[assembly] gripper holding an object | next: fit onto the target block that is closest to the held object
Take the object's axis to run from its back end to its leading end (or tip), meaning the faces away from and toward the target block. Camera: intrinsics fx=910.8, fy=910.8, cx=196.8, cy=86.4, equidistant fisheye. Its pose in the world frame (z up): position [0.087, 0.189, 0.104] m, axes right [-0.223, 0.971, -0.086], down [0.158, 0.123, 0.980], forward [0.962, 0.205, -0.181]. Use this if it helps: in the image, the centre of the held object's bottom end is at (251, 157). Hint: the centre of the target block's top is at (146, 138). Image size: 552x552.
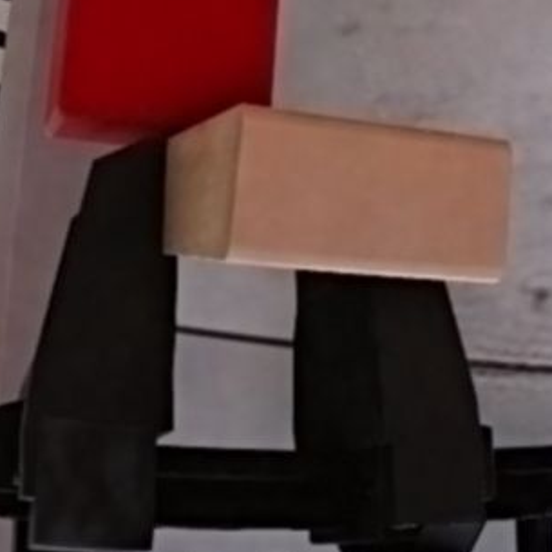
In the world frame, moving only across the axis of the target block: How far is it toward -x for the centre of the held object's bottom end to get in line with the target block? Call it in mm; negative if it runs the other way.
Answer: -8.7
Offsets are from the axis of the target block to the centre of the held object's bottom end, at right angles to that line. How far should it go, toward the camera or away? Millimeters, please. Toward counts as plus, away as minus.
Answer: -5.6 mm
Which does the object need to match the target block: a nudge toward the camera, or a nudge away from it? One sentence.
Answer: It needs a nudge away from the camera.
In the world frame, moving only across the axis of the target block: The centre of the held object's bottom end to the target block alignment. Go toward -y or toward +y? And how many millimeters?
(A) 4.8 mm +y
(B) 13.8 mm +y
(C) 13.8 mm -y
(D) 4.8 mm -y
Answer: C
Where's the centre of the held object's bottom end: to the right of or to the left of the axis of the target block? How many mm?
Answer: Right, 15.3 mm
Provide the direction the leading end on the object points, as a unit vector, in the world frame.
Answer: [-0.01, 0.01, -1.00]
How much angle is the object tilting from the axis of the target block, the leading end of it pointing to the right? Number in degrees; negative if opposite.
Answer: 0.9
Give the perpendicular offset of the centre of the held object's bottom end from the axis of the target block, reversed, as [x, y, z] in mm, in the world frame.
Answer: [8.7, -13.8, 0.0]
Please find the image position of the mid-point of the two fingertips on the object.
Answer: (243, 188)
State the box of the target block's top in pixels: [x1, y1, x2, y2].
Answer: [41, 113, 271, 156]
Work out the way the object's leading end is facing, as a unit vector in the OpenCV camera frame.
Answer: [0.10, -0.98, 0.18]
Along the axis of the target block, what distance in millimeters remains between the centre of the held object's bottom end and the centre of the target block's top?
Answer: 2.1 mm
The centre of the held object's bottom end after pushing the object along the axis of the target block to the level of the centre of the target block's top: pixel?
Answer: (253, 142)
